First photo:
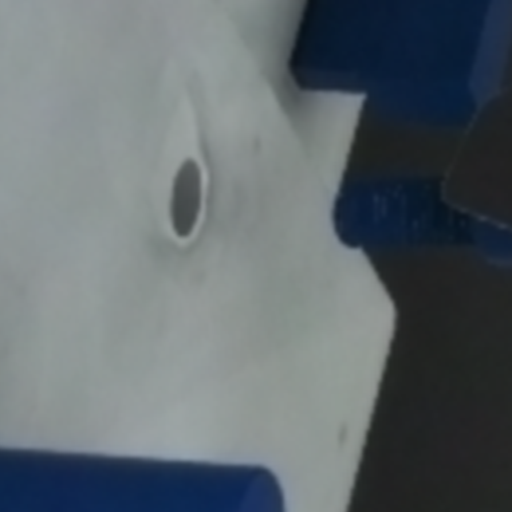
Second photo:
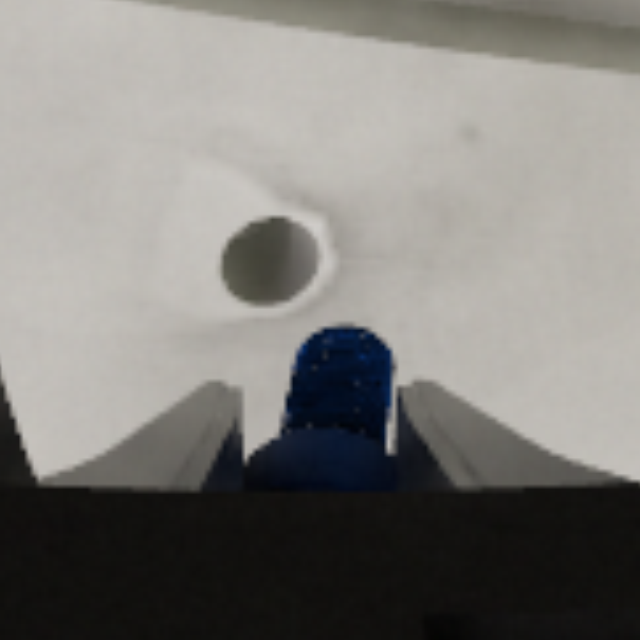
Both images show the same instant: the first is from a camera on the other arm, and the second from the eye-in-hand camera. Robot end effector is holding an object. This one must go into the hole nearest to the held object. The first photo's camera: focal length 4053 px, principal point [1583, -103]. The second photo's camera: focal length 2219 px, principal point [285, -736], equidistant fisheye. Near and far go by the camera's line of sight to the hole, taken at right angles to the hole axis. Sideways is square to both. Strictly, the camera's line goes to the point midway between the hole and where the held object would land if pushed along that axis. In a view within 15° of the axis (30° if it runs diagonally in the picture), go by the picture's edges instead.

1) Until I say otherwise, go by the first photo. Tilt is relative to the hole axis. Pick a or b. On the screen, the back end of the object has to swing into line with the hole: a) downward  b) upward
a
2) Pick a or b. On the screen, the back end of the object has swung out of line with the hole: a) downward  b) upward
b
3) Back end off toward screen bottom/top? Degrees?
Toward screen top, 5°
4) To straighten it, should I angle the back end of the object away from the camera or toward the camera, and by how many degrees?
Away from the camera, 18 degrees
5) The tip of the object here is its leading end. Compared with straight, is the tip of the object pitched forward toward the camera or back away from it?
The tip is pitched back away from the camera.
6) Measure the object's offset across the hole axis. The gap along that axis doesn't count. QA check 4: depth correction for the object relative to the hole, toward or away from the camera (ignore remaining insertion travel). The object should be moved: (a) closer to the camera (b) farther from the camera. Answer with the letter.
a
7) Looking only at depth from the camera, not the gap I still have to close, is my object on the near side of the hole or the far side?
It's on the far side.
